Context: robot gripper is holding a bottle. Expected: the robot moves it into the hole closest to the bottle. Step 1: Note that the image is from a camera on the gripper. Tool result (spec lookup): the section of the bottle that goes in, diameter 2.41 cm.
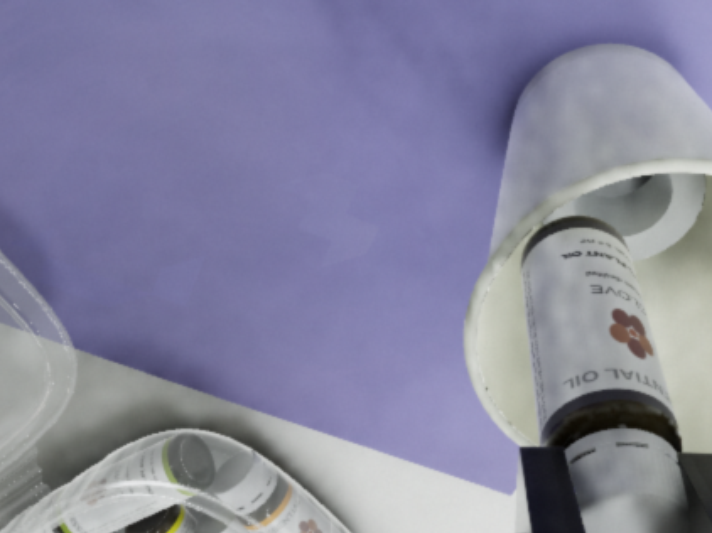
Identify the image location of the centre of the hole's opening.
[621, 193]
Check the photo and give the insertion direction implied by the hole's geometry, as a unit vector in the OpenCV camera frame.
[-0.01, -0.55, 0.84]
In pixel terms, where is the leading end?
[573, 258]
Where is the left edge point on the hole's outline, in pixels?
[570, 203]
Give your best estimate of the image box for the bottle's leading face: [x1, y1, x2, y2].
[520, 212, 627, 301]
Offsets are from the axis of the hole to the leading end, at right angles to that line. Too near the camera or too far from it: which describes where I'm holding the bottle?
Too near the camera.
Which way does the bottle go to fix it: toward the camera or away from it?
Away from the camera, 19.4 mm.
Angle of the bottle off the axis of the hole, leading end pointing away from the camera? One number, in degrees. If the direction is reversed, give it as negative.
-2
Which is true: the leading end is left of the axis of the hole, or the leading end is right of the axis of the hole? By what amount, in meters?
Left, 0.0141 m
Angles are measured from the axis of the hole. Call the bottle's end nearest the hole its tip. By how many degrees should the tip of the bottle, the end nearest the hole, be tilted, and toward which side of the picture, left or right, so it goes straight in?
2° to the right
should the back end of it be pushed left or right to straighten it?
left
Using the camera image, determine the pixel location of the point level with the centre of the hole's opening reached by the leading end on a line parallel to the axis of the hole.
[558, 141]
